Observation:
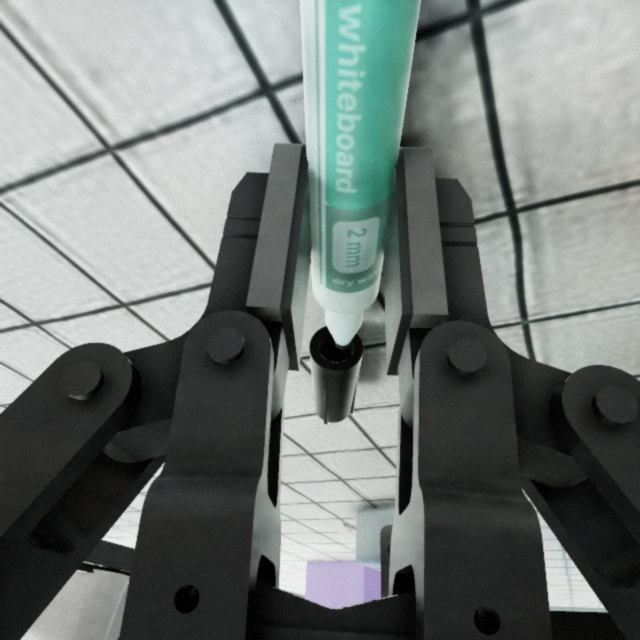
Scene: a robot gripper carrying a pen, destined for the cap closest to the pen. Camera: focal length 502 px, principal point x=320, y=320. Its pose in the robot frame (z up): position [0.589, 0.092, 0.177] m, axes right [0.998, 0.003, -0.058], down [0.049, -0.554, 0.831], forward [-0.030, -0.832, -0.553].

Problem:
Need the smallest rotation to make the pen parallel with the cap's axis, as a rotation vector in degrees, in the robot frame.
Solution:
[-1, 0, -1]
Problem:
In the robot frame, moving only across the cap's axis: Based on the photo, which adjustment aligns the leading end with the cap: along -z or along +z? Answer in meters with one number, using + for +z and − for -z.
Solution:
-0.0003
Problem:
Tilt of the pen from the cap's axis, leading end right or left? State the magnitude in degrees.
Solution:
right, 1°
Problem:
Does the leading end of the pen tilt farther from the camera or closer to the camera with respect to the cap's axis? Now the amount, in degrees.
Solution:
farther, 1°
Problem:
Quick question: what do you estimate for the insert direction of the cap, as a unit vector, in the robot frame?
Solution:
[0.00, -1.00, 0.00]
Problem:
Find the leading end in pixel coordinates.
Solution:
x=342, y=343
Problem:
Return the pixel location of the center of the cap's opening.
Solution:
x=336, y=346
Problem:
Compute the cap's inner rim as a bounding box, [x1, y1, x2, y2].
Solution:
[318, 331, 353, 361]
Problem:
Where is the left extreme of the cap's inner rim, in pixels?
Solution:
x=318, y=345
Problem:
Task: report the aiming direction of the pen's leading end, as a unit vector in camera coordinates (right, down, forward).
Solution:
[0.01, 0.54, 0.84]
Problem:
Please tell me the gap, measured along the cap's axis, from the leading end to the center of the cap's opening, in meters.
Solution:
0.0022 m
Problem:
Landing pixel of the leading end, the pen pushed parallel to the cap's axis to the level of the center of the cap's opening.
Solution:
x=342, y=347
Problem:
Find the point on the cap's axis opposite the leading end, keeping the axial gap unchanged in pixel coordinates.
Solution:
x=336, y=342
